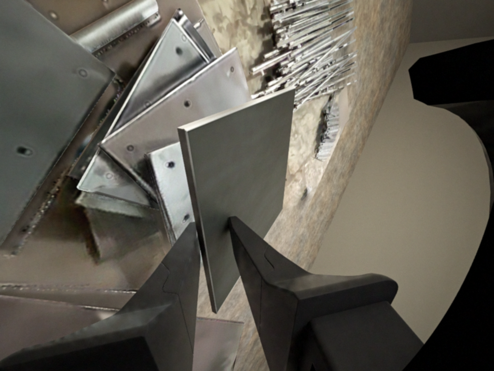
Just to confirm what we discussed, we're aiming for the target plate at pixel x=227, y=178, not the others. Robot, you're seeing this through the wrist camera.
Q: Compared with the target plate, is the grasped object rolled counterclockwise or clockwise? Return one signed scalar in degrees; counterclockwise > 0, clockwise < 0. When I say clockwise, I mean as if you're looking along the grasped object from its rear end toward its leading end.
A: -2
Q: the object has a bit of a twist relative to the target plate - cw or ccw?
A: cw
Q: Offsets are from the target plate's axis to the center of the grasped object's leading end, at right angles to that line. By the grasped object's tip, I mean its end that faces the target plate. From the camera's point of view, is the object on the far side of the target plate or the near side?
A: The near side
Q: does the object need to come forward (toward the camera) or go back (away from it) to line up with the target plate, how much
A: back, 15.8 mm
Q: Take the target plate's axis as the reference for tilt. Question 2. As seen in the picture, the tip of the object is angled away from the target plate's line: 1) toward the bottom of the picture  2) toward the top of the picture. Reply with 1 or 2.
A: 1
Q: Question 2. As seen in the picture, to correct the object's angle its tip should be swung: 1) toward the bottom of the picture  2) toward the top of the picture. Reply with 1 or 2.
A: 2
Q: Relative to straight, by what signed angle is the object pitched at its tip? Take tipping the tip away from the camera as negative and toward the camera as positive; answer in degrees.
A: +11°
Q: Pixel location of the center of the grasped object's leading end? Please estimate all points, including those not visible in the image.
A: (254, 189)
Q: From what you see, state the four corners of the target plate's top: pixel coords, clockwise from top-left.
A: (145, 154), (266, 109), (268, 190), (182, 257)
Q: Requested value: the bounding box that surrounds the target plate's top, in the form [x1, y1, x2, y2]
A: [145, 109, 268, 257]
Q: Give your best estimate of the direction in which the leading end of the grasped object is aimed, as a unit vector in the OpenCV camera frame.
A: [-0.88, -0.25, 0.41]
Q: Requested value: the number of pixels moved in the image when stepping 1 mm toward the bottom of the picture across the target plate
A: 1.1
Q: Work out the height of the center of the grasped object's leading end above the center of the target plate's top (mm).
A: 42.6 mm
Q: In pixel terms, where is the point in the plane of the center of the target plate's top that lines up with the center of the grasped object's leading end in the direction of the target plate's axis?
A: (216, 174)
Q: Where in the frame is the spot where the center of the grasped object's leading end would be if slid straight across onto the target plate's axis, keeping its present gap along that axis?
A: (265, 193)
